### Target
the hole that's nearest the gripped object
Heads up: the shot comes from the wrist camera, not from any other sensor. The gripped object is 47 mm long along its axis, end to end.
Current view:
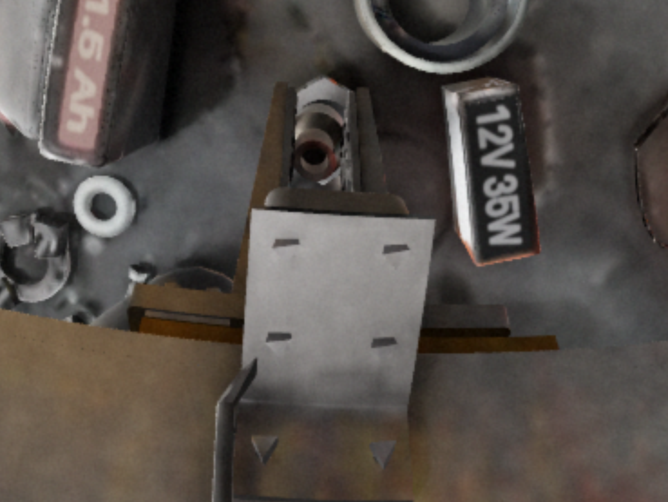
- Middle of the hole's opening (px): [323, 131]
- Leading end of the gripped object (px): [317, 130]
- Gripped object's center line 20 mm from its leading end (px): [316, 142]
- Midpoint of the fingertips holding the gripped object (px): [318, 118]
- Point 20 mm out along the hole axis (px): [324, 138]
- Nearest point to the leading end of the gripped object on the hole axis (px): [324, 134]
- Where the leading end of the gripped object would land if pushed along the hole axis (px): [317, 127]
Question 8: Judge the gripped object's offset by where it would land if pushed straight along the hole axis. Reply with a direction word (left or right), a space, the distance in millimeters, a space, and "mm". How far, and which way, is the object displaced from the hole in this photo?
left 2.4 mm
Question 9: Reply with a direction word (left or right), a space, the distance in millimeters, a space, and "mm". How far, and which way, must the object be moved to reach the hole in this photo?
right 2.4 mm
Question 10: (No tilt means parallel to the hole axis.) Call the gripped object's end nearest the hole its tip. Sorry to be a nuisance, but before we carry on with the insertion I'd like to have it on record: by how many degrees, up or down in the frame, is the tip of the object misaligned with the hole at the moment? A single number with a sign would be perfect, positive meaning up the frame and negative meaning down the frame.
+5°
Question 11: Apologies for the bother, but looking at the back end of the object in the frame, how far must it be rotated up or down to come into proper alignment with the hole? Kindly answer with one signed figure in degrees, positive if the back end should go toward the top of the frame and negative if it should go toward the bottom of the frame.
+5°
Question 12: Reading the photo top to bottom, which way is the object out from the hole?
Toward the top
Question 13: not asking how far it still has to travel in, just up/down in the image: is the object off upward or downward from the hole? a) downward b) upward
b
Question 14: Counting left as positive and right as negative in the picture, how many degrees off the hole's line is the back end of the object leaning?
2°
